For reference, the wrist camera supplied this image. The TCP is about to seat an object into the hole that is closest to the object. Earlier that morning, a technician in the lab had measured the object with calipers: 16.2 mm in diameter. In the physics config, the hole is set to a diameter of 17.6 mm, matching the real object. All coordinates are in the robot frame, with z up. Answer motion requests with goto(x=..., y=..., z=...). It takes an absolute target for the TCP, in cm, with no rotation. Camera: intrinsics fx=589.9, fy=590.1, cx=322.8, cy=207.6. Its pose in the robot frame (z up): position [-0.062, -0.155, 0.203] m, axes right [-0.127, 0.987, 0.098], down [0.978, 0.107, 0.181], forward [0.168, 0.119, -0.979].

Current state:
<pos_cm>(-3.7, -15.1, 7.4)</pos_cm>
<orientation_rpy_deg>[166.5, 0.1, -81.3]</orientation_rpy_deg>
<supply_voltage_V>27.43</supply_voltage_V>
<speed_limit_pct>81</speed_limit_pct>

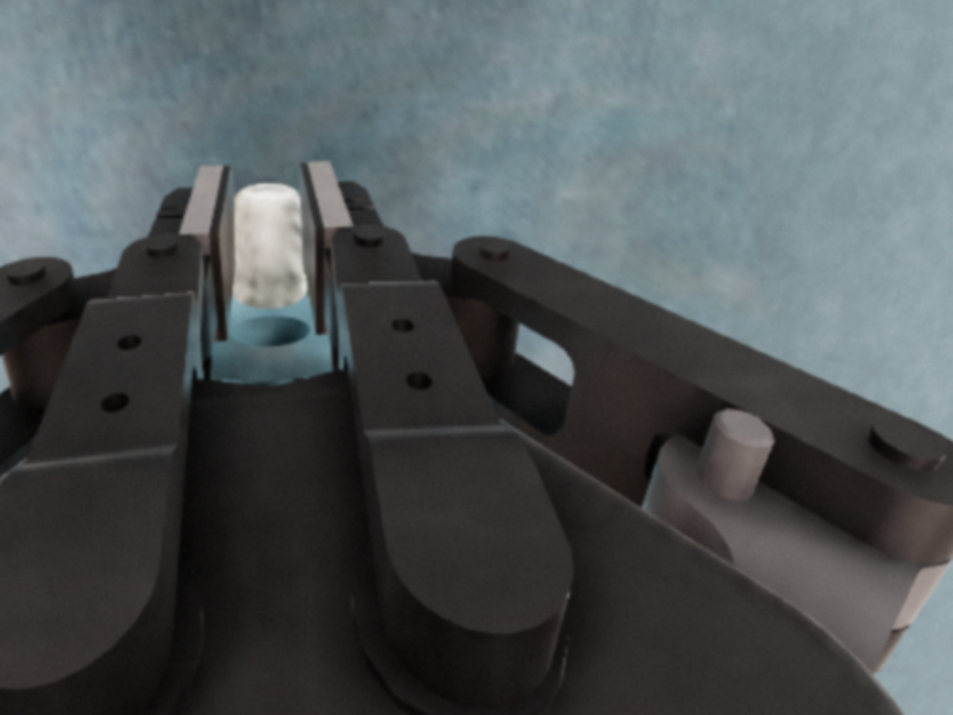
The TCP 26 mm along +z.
goto(x=-3.7, y=-15.1, z=10.0)

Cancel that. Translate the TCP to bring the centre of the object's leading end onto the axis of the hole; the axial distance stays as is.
goto(x=-3.7, y=-15.1, z=7.4)
